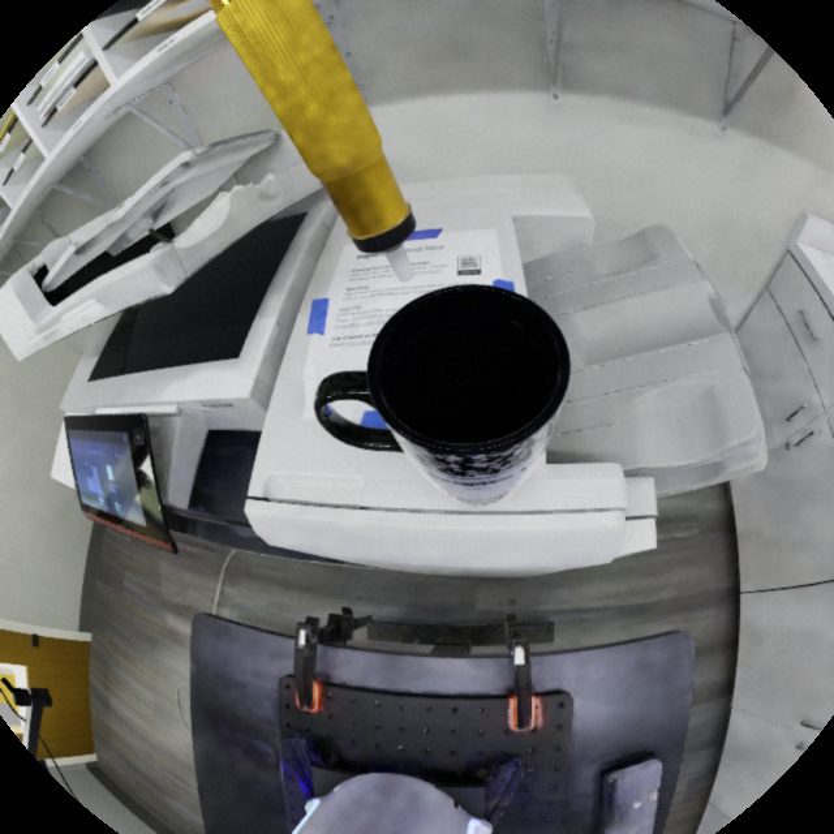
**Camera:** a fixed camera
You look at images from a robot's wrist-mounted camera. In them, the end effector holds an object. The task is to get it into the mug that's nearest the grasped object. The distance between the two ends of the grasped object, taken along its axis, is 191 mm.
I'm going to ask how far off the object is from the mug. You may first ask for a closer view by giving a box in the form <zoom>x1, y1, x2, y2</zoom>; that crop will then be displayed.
<zoom>240, 140, 620, 520</zoom>
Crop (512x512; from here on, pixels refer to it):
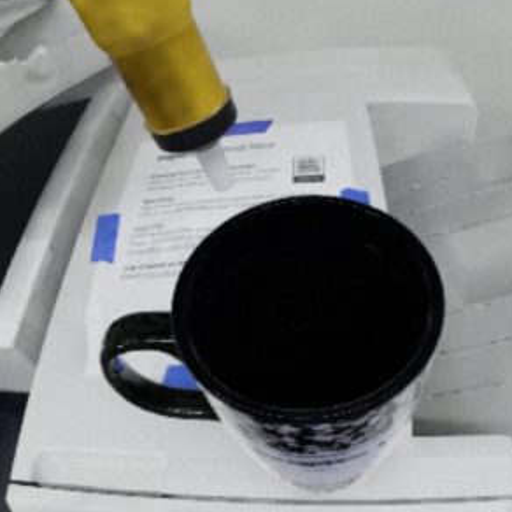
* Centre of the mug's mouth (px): [305, 288]
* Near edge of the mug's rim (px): [332, 407]
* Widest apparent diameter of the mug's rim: 253 px
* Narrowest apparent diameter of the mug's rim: 209 px
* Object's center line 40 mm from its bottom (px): [154, 43]
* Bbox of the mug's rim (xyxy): [182, 199, 434, 410]
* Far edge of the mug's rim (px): [282, 202]
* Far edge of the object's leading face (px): [224, 179]
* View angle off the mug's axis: 36.4 degrees
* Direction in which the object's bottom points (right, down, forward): [0.33, 0.46, 0.82]
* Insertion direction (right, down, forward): [0.20, 0.44, 0.88]
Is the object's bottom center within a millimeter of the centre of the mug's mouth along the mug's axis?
No
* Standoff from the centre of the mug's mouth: 44 mm
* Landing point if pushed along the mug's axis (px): [256, 290]
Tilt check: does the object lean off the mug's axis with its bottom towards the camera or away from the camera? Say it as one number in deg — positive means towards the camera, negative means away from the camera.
3.7
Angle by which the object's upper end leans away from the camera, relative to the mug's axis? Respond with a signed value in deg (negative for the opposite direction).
3.7
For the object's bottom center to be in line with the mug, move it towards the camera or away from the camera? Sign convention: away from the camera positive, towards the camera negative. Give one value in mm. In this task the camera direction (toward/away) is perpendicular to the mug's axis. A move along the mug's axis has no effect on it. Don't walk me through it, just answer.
-3
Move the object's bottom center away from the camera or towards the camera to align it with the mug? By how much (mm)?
Towards, 3 mm
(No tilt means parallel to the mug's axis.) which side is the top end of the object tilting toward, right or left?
left
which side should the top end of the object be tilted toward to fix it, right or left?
right
